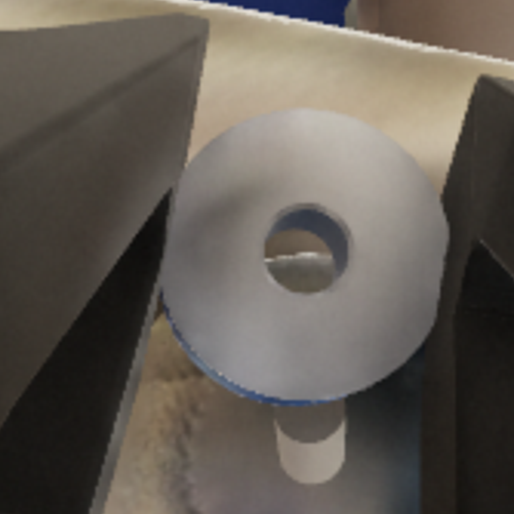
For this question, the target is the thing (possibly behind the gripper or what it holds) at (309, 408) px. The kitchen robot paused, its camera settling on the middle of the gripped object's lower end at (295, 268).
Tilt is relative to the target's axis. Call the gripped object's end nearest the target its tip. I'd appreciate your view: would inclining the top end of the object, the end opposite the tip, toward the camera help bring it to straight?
No
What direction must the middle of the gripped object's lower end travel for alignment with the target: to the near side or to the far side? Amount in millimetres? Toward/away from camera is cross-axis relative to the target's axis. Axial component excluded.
9 mm to the near side
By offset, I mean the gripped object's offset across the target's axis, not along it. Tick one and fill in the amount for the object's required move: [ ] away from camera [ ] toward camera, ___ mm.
Toward camera, 9 mm
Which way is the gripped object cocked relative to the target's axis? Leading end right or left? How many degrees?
6° left
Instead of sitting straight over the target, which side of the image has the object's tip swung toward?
Left
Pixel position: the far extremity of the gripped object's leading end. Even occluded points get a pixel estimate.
(291, 136)
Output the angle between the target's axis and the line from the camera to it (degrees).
18
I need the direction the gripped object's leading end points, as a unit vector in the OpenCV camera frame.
[-0.17, 0.23, 0.96]
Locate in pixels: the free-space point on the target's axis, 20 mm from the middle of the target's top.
(303, 312)
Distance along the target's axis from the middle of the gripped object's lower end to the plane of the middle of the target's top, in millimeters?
6 mm
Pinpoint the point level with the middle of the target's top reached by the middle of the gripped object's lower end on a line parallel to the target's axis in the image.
(297, 296)
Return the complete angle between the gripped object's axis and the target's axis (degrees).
17
